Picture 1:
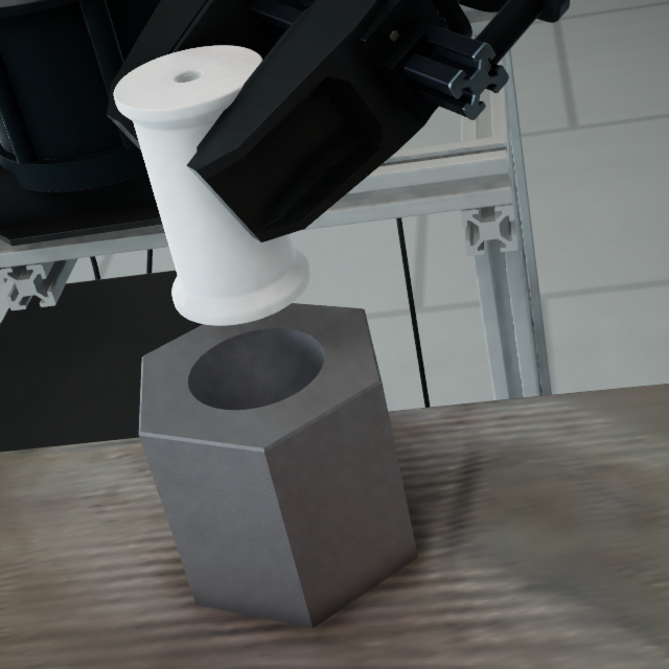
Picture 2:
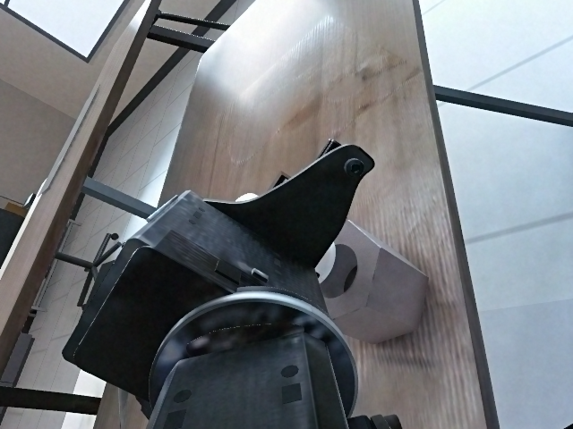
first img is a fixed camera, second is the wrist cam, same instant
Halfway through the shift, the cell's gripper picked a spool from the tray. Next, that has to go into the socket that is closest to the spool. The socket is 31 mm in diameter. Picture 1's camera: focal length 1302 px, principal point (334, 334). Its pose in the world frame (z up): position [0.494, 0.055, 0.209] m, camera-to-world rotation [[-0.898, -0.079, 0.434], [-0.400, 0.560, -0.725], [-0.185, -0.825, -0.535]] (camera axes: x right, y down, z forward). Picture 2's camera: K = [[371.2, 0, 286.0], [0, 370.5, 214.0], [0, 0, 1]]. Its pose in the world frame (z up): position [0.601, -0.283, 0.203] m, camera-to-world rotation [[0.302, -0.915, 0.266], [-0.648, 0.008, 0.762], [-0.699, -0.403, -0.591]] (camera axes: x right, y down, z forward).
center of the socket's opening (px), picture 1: (255, 367)
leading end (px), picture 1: (242, 286)
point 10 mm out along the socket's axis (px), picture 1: (246, 330)
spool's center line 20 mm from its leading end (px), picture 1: (221, 205)
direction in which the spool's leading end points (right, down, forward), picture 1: [0.18, 0.82, 0.55]
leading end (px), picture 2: (313, 259)
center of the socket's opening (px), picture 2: (334, 270)
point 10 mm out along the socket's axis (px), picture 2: (322, 264)
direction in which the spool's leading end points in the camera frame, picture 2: [0.71, 0.39, 0.59]
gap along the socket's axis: 19.9 mm
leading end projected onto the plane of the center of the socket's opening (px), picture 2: (336, 271)
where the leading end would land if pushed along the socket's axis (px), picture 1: (262, 361)

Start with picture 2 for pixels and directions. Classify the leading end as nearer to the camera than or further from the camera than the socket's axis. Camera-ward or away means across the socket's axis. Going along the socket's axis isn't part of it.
nearer

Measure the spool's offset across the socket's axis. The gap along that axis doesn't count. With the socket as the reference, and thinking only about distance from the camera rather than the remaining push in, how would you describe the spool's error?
Closer to the camera than the target

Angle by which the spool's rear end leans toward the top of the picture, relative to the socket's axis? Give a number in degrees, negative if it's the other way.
-0.9
